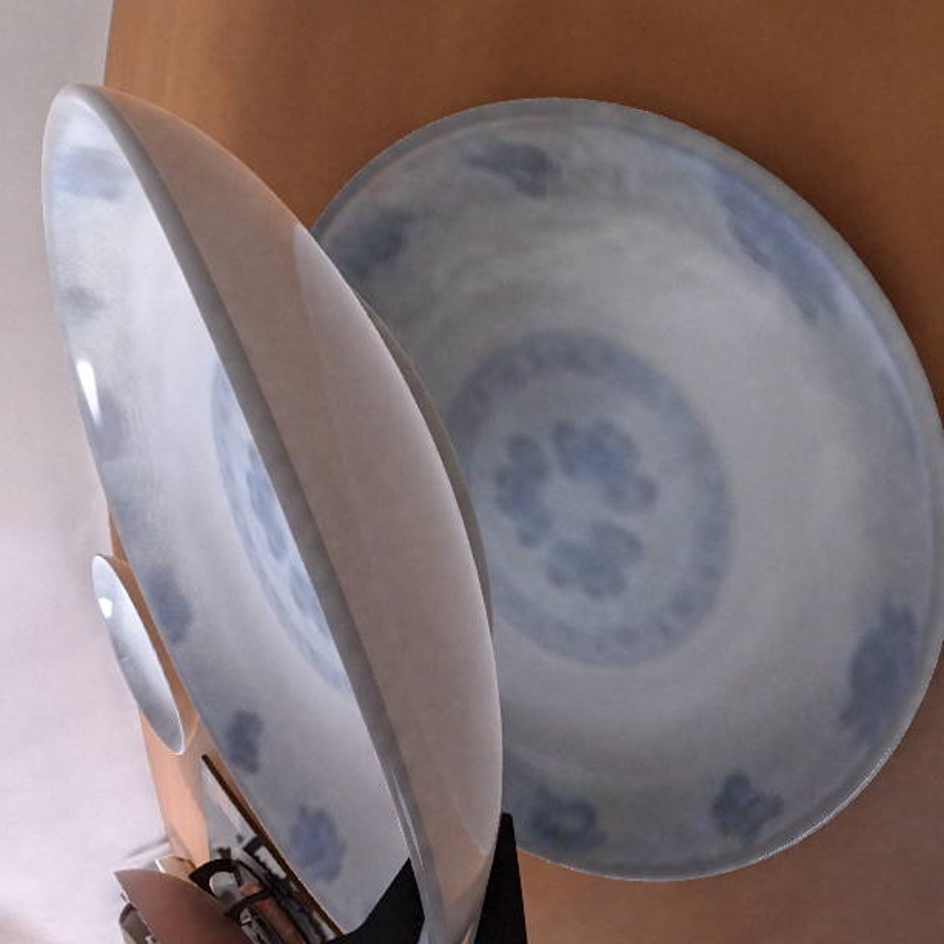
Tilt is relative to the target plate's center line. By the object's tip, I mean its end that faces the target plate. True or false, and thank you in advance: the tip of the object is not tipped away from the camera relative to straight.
True
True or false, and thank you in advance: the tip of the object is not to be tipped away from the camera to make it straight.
False
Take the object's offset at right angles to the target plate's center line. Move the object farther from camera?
No
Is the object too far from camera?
Yes
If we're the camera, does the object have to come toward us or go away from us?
toward us
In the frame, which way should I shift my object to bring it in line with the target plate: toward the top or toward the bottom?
bottom
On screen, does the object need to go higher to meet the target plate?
No
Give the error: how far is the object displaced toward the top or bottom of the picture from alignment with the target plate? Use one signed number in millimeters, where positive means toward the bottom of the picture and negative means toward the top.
-26 mm
